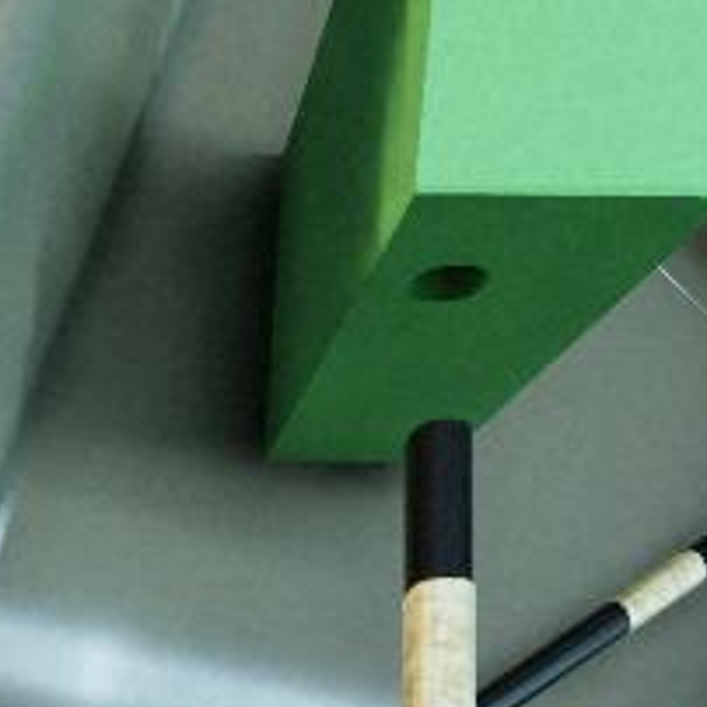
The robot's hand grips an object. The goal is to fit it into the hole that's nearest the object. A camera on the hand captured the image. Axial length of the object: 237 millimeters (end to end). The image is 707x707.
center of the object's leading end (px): (437, 433)
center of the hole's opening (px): (446, 284)
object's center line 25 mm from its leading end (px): (438, 643)
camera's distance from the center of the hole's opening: 15.6 cm
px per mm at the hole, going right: 9.0
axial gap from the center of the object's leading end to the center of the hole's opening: 17 mm
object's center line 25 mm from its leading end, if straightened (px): (415, 656)
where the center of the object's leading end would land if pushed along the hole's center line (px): (455, 263)
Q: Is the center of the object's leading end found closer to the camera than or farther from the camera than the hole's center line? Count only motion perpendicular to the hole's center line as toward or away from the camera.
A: closer
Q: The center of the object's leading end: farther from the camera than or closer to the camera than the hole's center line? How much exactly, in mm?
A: closer, 5 mm
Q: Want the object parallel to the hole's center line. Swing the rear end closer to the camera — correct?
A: no
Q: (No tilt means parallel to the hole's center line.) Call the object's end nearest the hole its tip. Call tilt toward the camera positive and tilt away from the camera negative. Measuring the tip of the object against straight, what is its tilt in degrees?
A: -13°
